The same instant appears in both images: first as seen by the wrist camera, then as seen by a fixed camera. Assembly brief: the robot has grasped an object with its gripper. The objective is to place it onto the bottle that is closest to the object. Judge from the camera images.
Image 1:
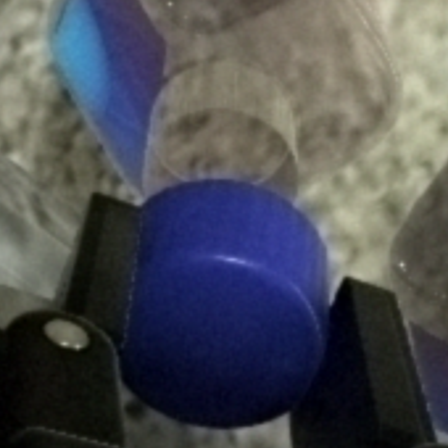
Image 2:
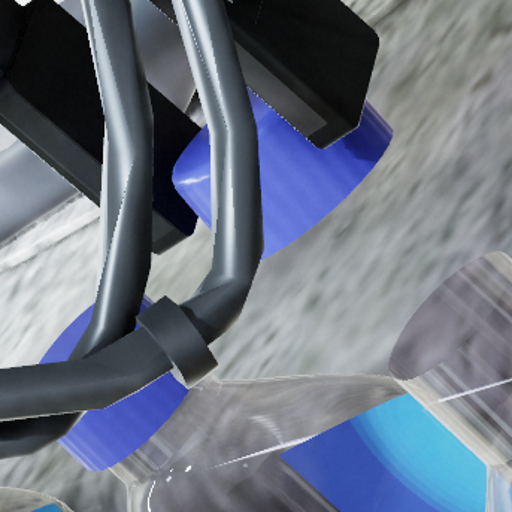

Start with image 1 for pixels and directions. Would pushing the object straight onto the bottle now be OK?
Not yet. Swing the object's back end 3° right and 7° towards the camera, pivoting on its leading end. Move the object 0.6 mm left. Then push it straight on.
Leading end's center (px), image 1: [221, 270]
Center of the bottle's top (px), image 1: [219, 180]
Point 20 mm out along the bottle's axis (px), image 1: [217, 240]
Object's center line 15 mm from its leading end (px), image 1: [213, 339]
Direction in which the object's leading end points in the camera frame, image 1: [0.16, -0.41, 0.90]
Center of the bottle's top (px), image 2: [450, 315]
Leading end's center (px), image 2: [315, 194]
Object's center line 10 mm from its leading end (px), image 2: [271, 145]
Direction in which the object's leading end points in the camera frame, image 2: [0.65, 0.73, 0.22]
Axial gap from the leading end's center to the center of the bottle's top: 29.1 mm
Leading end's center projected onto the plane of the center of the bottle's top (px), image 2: [447, 318]
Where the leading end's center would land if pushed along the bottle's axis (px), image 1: [223, 178]
